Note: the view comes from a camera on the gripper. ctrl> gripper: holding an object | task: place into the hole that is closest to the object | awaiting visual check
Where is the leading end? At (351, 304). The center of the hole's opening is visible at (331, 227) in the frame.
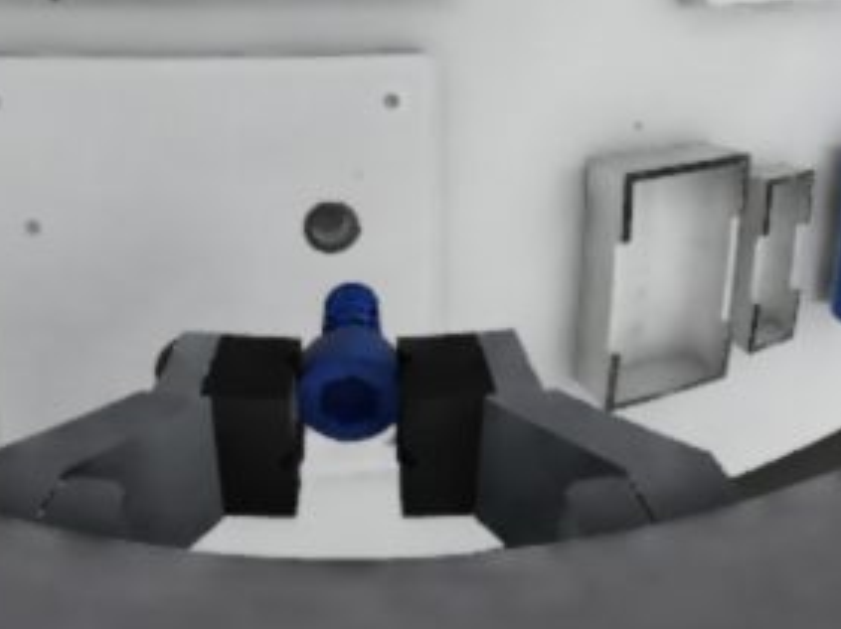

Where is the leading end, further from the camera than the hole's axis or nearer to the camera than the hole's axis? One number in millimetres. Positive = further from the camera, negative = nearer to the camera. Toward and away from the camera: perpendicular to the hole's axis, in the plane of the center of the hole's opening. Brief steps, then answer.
Leading end at (351, 304), hole at (331, 227)
Gap along the axis ≈ 52.6 mm
Pushed straight in, it lands at (318, 211)
Its miss has a component of 19.6 px nearer to the camera
Scale that way ≈ 4.14 px/mm
Offset = 19.6 / 4.14 = 4.7 mm
Final answer: -4.7
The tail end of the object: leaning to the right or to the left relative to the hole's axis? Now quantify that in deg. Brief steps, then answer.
Leading end at (351, 304)
20 mm back along its center line: (349, 366)
If it were straight, that would be at (374, 364)
The difference has a component of 23.4 px to the left
At about 7.85 px/mm, that's 23.4 / 7.85 = 3.0 mm
Its tail end leans asin(3.0 / 20) = 9° that way, so its leading end points to the right
Final answer: 9 degrees left
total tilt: 9 degrees
